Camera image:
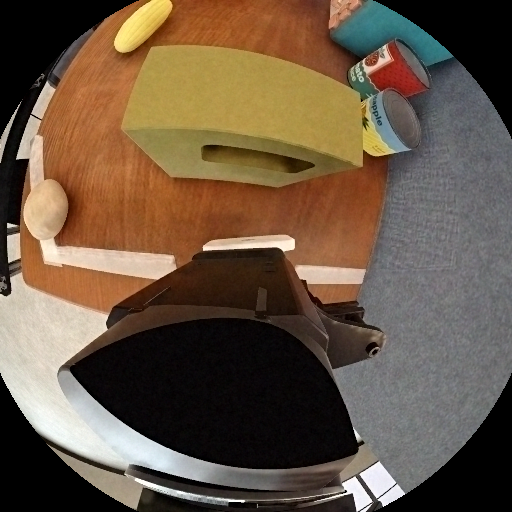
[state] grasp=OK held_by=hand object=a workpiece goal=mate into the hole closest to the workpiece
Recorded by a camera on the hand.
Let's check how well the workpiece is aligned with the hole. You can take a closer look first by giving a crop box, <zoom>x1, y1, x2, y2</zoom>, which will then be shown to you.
<zoom>140, 80, 350, 290</zoom>
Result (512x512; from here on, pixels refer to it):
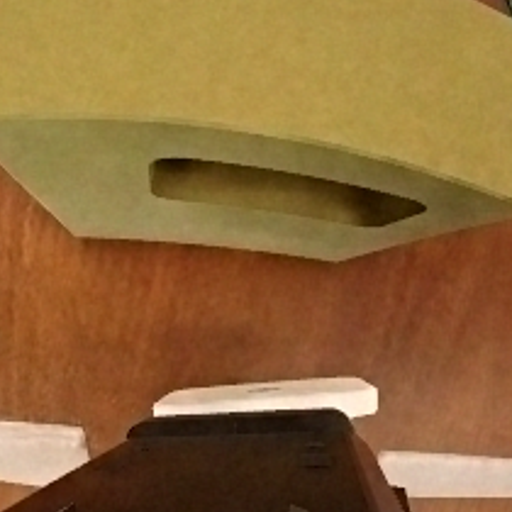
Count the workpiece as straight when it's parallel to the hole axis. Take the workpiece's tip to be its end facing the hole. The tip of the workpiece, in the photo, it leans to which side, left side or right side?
left
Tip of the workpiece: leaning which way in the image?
Left
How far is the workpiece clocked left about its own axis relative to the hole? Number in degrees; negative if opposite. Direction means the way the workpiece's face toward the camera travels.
12
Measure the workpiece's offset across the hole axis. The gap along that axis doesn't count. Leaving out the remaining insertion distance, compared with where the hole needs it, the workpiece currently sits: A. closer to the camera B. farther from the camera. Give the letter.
B
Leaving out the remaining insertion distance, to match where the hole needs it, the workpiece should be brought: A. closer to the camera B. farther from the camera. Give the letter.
A
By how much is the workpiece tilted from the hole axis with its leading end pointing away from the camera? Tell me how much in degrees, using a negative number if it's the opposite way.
0
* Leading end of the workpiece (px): (264, 389)
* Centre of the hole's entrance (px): (283, 195)
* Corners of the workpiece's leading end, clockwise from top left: (147, 407), (170, 390), (356, 375), (382, 389)
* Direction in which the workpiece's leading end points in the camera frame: [-0.07, -0.97, -0.22]
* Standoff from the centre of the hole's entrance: 38.1 mm
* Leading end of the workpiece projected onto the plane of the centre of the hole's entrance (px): (281, 220)
